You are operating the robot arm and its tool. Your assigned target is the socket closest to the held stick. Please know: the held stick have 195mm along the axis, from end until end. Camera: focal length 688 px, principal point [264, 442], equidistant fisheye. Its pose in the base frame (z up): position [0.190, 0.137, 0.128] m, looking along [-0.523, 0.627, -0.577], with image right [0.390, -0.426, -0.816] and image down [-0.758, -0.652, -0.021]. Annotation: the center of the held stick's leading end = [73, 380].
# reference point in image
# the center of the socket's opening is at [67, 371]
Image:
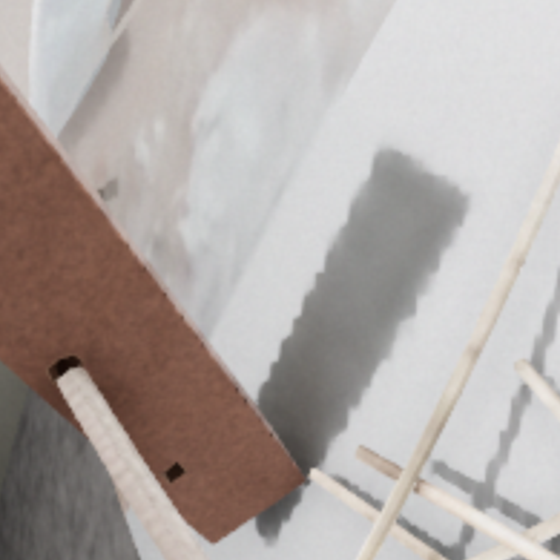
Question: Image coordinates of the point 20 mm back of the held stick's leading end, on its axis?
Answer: [113, 446]
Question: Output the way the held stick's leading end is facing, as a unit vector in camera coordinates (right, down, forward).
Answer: [-0.54, -0.65, 0.53]
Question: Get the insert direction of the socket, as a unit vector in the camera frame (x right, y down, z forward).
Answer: [-0.43, -0.65, 0.63]
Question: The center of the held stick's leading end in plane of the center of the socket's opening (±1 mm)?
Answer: no
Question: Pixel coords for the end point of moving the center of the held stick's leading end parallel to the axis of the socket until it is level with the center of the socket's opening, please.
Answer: [69, 369]
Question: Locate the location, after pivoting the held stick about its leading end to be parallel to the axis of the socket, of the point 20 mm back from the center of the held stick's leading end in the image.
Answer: [99, 446]
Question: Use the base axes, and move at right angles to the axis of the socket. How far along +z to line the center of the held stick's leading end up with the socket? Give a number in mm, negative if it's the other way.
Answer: 0.2
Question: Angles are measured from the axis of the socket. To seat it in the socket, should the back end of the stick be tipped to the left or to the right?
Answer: left
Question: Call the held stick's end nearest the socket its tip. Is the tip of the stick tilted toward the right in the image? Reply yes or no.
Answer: no
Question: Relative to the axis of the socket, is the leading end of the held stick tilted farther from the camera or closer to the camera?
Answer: closer
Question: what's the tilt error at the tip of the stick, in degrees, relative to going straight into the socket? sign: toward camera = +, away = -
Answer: +5°
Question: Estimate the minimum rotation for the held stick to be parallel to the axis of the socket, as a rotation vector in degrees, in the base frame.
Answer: [-8, 0, 0]
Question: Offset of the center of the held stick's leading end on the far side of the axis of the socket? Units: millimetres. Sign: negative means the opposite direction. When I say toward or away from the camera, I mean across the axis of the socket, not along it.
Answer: -0.3
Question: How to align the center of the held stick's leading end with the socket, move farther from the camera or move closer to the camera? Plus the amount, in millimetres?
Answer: 0.3 mm farther
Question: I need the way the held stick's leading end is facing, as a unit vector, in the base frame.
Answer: [0.01, 0.99, 0.15]
